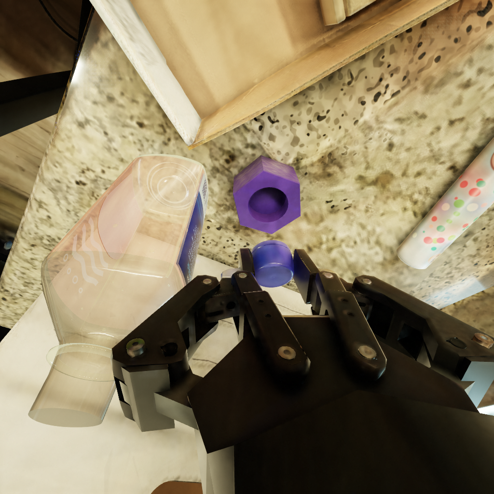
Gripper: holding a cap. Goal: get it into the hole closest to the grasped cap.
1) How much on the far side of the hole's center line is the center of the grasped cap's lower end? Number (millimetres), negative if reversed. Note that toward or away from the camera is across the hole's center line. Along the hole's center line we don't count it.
+19
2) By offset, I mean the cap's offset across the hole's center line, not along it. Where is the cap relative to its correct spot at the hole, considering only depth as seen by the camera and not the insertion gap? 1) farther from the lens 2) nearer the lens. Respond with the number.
1
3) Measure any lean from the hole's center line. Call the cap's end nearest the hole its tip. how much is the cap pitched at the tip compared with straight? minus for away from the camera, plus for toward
+7.0°
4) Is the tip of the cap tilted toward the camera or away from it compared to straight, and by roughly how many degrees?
Toward the camera, 7.0°
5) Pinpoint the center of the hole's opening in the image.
(268, 205)
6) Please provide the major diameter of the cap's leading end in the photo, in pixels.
40
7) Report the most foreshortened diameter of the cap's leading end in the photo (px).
26
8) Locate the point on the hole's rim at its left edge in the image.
(248, 208)
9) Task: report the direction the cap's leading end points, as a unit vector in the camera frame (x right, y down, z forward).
[-0.04, -0.74, 0.68]
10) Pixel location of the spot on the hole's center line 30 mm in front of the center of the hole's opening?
(271, 227)
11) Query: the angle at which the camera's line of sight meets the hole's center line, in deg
31.4
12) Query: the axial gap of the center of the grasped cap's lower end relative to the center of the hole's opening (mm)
36
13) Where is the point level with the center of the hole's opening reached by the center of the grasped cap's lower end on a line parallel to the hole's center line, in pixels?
(266, 224)
